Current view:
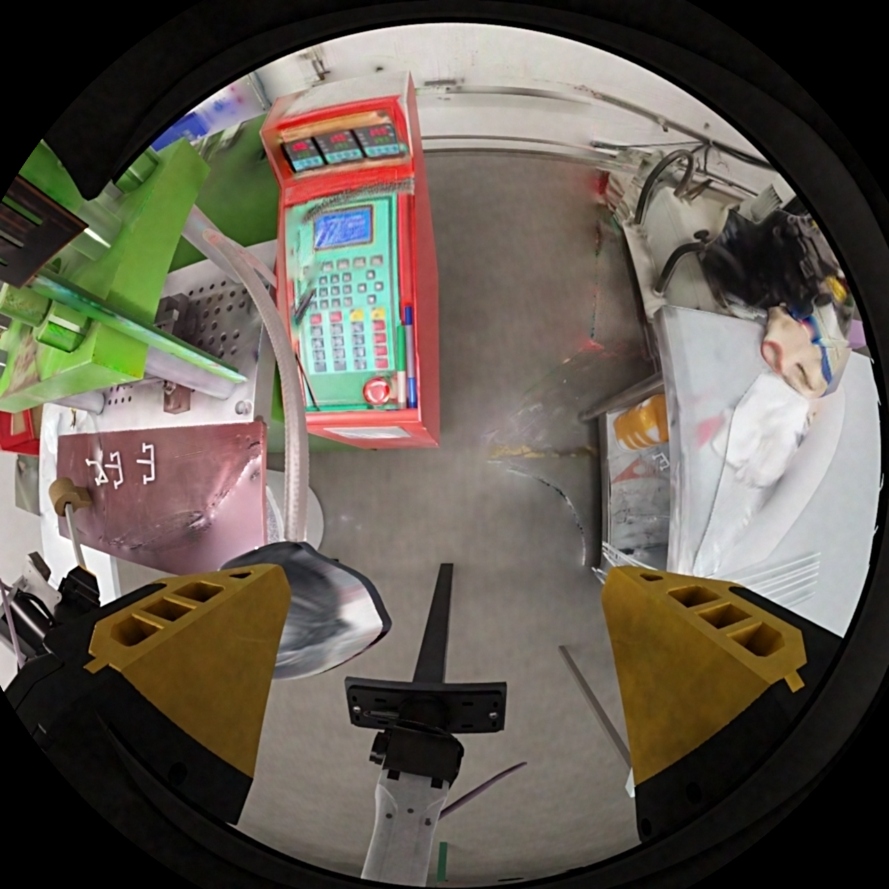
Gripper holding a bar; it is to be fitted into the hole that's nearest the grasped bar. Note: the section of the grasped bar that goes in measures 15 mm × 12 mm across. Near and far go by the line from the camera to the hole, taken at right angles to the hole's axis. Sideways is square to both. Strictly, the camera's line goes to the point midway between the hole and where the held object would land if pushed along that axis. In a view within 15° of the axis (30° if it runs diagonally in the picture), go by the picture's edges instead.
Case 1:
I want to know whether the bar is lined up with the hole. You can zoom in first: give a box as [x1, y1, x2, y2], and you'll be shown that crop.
[10, 470, 110, 570]
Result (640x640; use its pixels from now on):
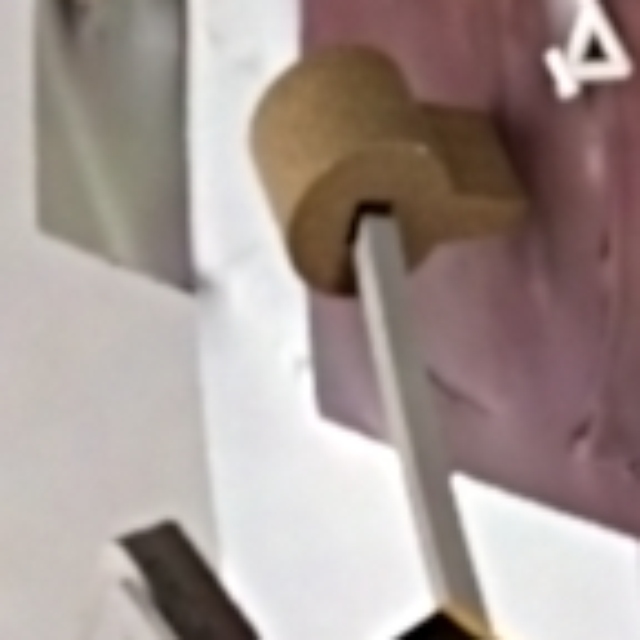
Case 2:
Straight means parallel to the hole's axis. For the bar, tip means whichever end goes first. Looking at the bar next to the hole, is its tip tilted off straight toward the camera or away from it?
Its tip is tilted off away from the camera.
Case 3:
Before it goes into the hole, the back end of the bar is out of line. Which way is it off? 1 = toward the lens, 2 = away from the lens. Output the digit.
1
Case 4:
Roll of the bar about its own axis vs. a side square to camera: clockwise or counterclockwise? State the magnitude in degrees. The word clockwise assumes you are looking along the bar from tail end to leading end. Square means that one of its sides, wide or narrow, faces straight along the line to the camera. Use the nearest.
Hard to tell from this view: probably between 43 degrees clockwise and 11 degrees clockwise. I'd look again from closer, or from another side.
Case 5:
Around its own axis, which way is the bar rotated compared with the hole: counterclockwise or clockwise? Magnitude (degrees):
Hard to tell from this view: probably between 7 degrees clockwise and 24 degrees counterclockwise. I'd look again from closer, or from another side.
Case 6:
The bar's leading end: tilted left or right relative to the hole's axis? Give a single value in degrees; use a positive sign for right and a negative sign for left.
11
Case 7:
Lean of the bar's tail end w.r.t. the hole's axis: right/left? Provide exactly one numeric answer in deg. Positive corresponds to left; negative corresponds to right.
11
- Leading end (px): (375, 234)
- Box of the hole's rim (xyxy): [345, 200, 394, 244]
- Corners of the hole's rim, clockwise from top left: (357, 201), (394, 200), (382, 243), (345, 244)
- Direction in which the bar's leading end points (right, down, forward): [-0.76, -0.56, 0.33]
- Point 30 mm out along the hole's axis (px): (402, 297)
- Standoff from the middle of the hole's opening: 5 mm
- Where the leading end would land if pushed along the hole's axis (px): (369, 222)
